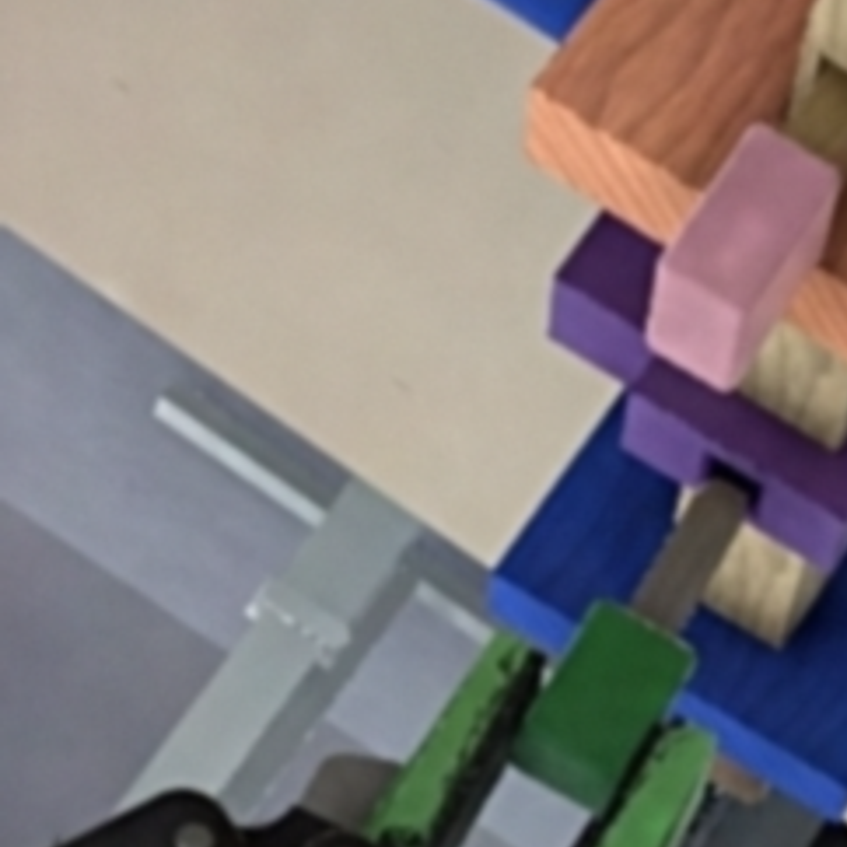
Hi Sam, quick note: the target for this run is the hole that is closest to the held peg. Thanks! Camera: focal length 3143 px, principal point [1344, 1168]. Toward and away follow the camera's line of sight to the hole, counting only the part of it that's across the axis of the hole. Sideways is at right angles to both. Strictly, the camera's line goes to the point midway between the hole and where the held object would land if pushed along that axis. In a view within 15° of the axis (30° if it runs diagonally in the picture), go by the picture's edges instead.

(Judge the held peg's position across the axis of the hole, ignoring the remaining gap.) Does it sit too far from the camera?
No.

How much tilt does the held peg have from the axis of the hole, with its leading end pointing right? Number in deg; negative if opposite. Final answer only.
-3.6

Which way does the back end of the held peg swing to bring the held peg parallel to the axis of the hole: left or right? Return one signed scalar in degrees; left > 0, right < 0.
3.6

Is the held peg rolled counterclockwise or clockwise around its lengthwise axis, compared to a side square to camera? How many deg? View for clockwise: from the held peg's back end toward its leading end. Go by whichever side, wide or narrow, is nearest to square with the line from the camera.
Can't tell exactly from this view: somewhere between 21.0° clockwise and 8.0° counterclockwise. I'd look again from closer, or from another side.

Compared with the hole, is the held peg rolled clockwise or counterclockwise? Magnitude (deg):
Can't tell exactly from this view: somewhere between 13.0° clockwise and 16.0° counterclockwise. A closer look or another angle would help.

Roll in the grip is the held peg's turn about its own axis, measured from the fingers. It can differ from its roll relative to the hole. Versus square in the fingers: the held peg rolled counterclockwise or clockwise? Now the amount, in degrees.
Can't tell exactly from this view: probably between 16.0° clockwise and 14.0° counterclockwise. A closer look or another angle would help.

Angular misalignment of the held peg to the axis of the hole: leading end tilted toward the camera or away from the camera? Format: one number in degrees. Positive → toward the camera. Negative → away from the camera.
-3.7

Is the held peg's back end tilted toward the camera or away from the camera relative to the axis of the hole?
Toward
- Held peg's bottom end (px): [728, 492]
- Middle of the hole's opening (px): [731, 484]
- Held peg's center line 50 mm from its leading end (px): [569, 764]
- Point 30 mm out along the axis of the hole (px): [624, 639]
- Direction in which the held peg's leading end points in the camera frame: [0.37, -0.84, 0.39]
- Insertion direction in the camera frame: [0.45, -0.82, 0.35]
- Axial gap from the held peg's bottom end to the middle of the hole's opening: 3.4 mm
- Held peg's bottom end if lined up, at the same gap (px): [719, 501]
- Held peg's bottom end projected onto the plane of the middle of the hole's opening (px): [740, 475]
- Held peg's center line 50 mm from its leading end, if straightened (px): [545, 758]
